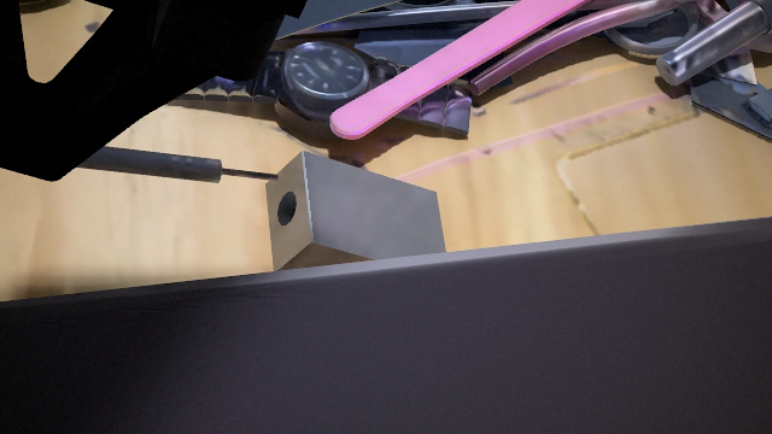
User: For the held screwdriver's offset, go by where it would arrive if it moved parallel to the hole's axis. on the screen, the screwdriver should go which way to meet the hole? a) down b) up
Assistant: a
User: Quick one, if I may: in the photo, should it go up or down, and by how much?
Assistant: Down, 6 mm
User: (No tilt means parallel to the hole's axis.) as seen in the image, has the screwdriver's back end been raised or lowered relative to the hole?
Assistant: it's been lowered.
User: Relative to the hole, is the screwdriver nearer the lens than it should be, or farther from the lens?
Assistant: Farther
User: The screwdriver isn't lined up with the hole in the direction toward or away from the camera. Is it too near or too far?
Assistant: Too far
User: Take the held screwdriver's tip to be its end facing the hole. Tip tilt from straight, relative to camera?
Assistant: 11° toward the camera.
